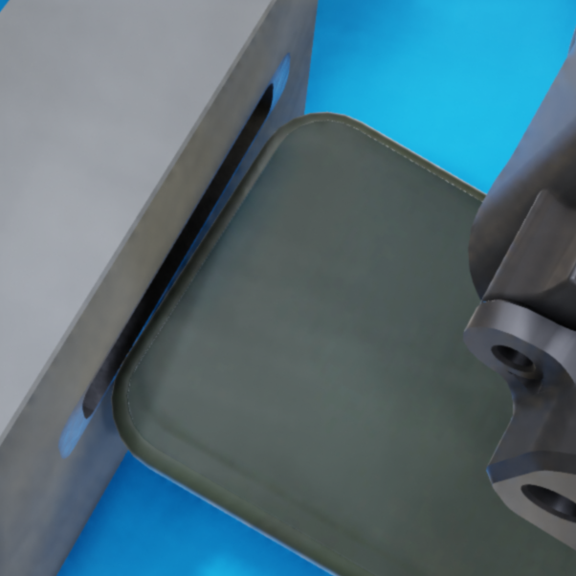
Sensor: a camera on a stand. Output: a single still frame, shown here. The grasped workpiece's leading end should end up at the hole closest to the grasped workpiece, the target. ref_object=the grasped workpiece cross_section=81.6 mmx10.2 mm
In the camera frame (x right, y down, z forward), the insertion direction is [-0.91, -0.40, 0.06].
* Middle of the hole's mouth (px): (185, 240)
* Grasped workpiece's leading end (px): (196, 252)
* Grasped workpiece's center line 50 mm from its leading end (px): (416, 380)
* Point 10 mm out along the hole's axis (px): (231, 260)
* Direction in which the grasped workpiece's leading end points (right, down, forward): [-0.86, -0.50, 0.00]
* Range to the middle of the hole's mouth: 23.7 cm
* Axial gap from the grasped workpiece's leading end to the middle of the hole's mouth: 3.6 mm
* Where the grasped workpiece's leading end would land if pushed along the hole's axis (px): (179, 245)
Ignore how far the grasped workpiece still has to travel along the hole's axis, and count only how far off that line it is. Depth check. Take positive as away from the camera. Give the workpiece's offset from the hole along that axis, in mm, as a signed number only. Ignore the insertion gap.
-2.7
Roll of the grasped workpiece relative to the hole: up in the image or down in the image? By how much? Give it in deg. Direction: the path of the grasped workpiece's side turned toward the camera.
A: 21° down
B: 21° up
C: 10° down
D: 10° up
C
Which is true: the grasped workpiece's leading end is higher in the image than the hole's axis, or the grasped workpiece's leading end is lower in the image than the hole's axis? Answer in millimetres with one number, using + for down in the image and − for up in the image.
1.2
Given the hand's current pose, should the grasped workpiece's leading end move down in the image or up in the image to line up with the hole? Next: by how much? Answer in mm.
Up, 1.2 mm
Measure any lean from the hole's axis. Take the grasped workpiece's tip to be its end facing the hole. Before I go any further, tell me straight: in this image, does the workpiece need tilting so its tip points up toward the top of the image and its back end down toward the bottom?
No
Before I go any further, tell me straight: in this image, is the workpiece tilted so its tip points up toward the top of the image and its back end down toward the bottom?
Yes
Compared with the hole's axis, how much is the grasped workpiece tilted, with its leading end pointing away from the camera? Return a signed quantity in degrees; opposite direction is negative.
-3
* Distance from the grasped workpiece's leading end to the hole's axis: 3.0 mm
